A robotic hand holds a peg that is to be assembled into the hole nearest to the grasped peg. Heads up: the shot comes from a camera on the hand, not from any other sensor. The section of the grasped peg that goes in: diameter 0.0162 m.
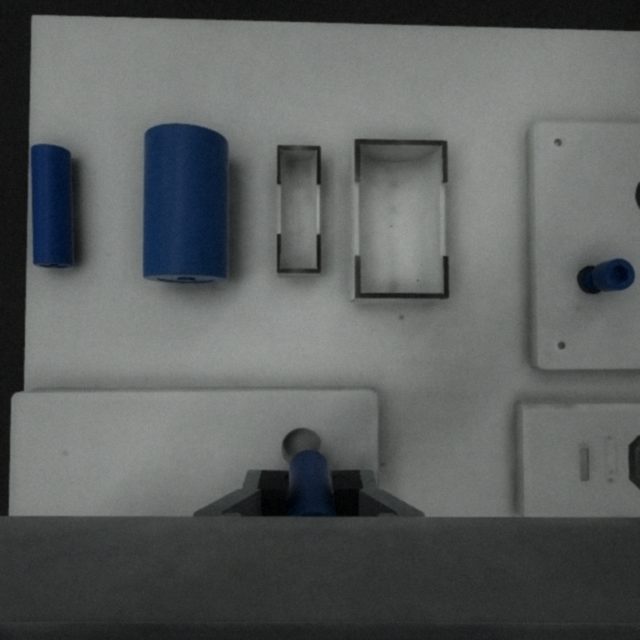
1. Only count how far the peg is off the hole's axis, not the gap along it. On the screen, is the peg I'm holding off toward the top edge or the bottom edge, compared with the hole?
bottom
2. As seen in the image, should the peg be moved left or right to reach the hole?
Left
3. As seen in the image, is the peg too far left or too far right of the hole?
Too far right
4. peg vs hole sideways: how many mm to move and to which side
3 mm, left
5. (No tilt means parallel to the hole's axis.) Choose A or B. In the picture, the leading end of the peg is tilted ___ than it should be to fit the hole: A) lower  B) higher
B
